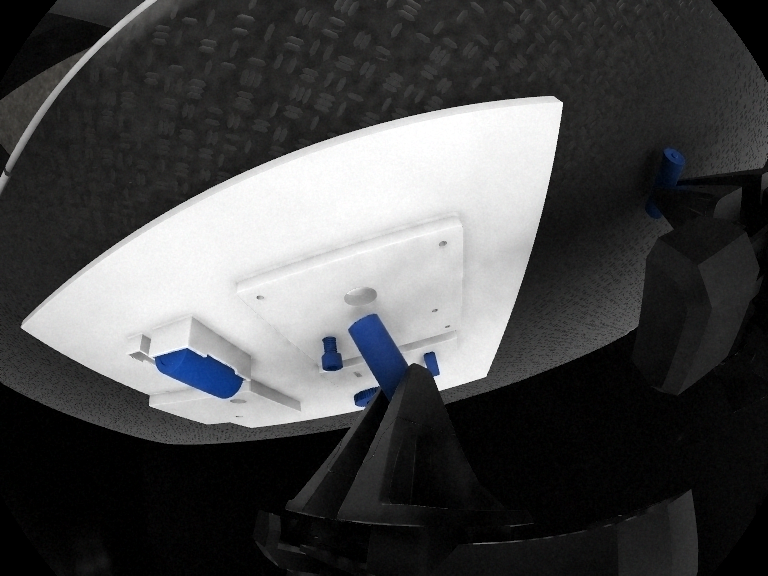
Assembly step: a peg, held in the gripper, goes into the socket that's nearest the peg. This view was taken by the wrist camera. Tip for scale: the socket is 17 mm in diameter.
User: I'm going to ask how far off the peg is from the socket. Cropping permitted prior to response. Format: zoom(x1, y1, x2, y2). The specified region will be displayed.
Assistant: zoom(280, 250, 450, 420)
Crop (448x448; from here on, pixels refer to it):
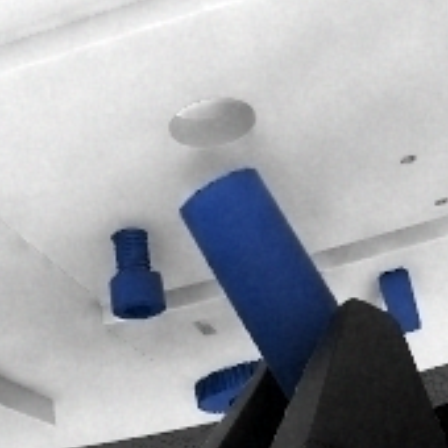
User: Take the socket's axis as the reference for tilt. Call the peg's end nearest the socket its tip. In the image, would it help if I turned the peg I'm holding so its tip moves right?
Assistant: Yes
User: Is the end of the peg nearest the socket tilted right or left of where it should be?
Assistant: left
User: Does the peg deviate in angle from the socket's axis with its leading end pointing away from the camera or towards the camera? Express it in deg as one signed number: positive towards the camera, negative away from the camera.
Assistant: 14
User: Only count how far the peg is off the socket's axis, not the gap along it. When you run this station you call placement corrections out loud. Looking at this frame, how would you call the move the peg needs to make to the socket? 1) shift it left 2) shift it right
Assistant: 2
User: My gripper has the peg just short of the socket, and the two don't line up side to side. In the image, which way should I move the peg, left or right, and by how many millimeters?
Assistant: Right, 1.3 mm
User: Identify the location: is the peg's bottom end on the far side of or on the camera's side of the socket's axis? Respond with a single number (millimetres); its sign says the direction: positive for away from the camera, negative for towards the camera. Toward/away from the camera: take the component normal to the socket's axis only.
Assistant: -5.9
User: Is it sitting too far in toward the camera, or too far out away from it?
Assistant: Too far in toward the camera
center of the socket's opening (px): (212,124)
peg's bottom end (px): (217,190)
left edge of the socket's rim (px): (169,132)
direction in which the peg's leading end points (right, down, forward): [-0.51, -0.81, 0.29]
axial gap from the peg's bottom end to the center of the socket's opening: 17.7 mm
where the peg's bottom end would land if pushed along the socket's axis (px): (202,109)
